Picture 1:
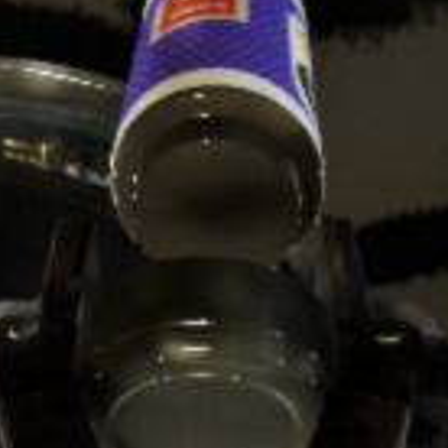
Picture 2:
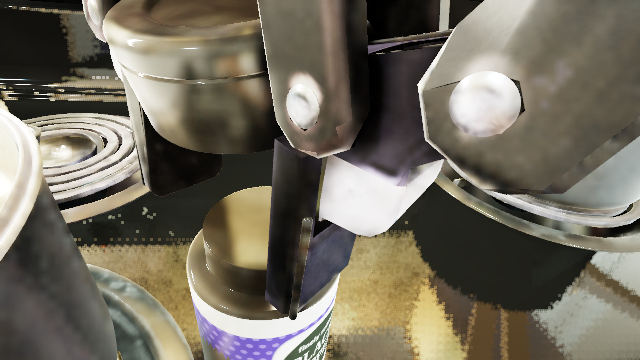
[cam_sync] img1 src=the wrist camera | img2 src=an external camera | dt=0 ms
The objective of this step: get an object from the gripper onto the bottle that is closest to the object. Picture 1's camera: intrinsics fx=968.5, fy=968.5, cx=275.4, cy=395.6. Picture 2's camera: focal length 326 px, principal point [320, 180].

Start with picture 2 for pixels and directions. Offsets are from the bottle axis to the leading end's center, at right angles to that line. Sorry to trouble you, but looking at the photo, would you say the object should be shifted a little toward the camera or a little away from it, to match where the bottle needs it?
away
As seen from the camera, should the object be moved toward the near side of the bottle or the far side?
far
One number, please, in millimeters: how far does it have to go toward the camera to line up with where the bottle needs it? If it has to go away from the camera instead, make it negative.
-1 mm
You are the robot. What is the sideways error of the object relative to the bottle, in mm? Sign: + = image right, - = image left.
-2 mm
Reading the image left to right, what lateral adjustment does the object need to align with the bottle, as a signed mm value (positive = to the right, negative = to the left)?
+2 mm
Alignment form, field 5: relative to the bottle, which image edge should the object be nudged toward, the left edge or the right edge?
Right edge
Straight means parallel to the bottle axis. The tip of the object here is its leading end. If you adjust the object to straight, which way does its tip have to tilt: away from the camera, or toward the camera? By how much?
Toward the camera, 10.1 degrees
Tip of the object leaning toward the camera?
No
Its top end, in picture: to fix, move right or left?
right
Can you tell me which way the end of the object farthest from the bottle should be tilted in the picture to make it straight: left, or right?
Right
